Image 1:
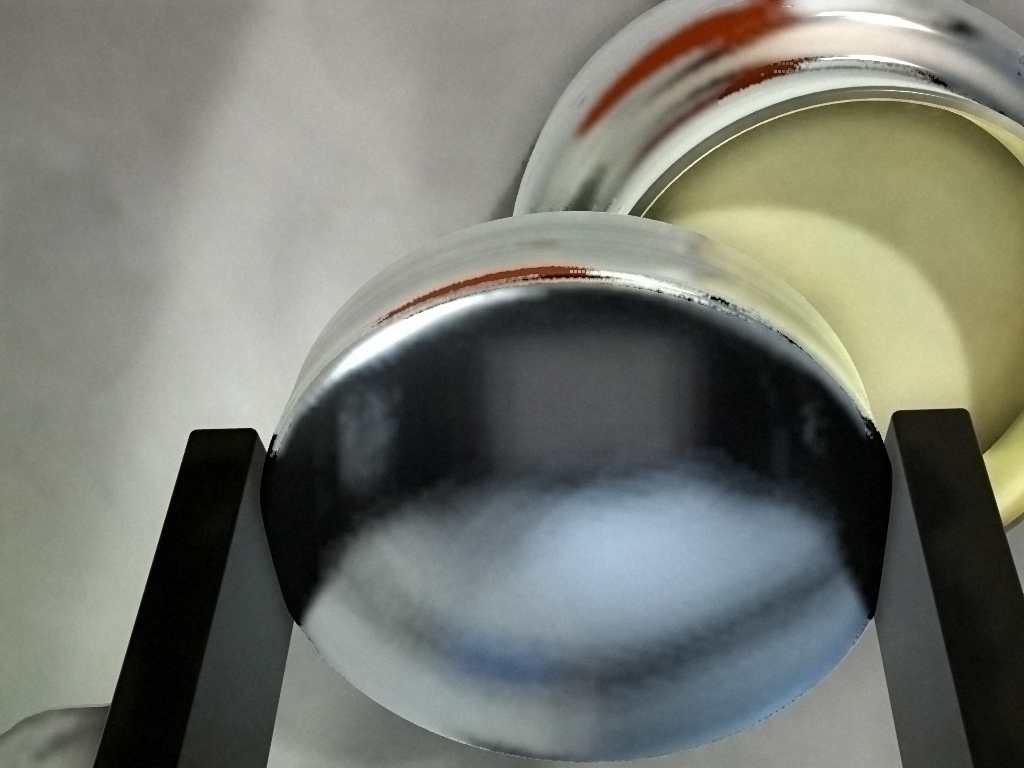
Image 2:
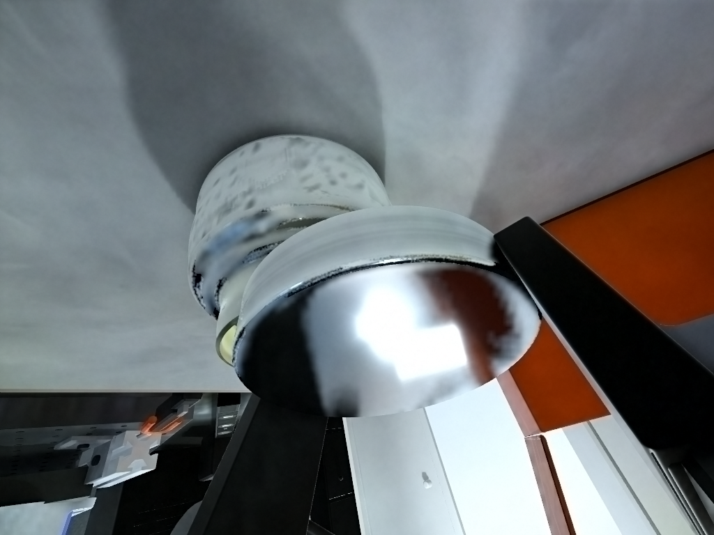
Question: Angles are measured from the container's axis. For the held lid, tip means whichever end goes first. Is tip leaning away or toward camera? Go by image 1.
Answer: toward

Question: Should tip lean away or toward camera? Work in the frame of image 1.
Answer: away

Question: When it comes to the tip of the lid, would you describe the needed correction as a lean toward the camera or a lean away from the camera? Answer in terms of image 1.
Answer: Away

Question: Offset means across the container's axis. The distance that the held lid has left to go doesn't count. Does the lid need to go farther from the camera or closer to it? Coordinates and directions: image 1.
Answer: Closer to the camera, by 2.7 mm.

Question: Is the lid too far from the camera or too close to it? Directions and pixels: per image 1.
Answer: Too far from the camera, by 2.7 mm.

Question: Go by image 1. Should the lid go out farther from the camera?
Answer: No

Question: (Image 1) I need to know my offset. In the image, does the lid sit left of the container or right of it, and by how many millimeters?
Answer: Left of it, 31.6 mm

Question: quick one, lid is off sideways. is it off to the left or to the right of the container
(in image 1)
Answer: to the left

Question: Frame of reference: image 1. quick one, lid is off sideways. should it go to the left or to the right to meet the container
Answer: to the right

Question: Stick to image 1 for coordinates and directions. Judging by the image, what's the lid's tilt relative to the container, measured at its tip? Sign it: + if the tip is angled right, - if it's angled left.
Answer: 3°

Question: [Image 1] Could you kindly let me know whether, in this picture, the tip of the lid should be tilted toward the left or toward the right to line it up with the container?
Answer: The tip should be tilted toward the left.

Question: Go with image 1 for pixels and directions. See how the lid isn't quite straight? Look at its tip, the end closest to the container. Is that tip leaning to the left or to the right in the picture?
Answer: Right
